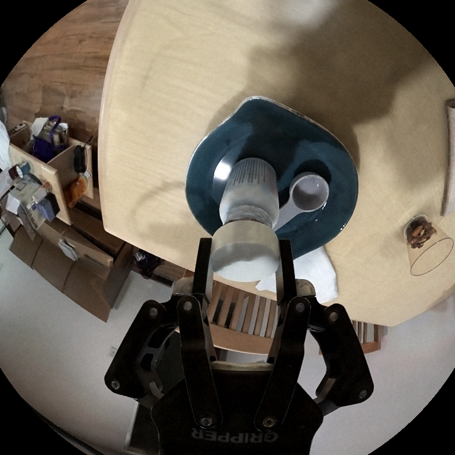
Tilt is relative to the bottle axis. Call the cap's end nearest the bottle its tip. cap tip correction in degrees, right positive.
6
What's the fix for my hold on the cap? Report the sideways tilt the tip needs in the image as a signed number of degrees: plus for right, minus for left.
6°
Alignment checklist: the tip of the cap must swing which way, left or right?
right
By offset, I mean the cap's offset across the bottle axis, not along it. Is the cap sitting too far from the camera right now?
No
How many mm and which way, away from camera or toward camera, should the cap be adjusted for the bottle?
6 mm away from the camera.
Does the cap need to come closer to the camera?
No.
